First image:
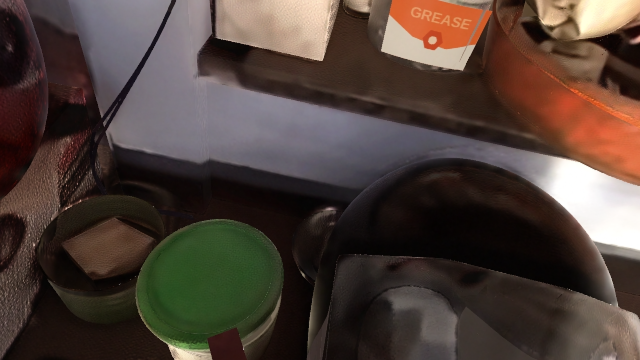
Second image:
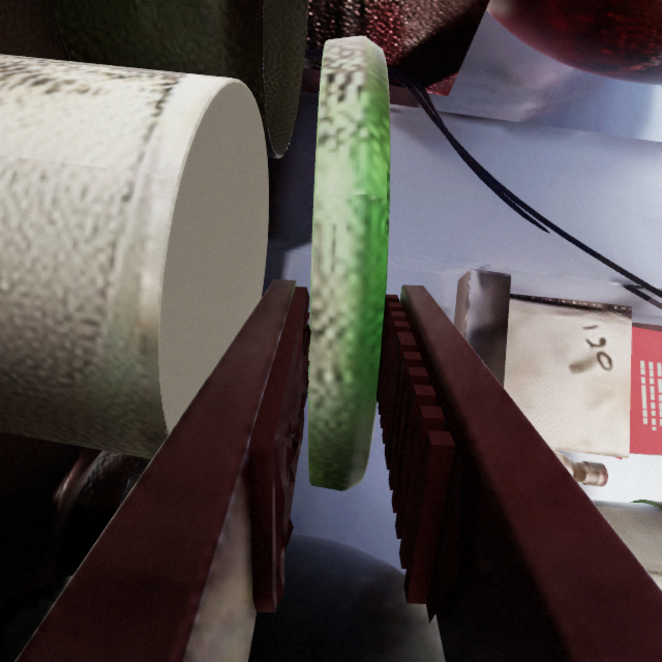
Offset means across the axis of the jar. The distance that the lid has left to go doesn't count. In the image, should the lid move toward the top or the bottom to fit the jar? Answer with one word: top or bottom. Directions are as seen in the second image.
bottom
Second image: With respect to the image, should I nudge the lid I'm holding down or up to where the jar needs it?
down
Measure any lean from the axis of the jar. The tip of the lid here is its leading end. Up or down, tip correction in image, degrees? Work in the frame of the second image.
Up 6°
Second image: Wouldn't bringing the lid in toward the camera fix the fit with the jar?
No
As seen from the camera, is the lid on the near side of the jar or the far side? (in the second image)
near
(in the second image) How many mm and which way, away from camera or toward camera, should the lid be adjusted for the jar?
5.0 mm away from the camera.
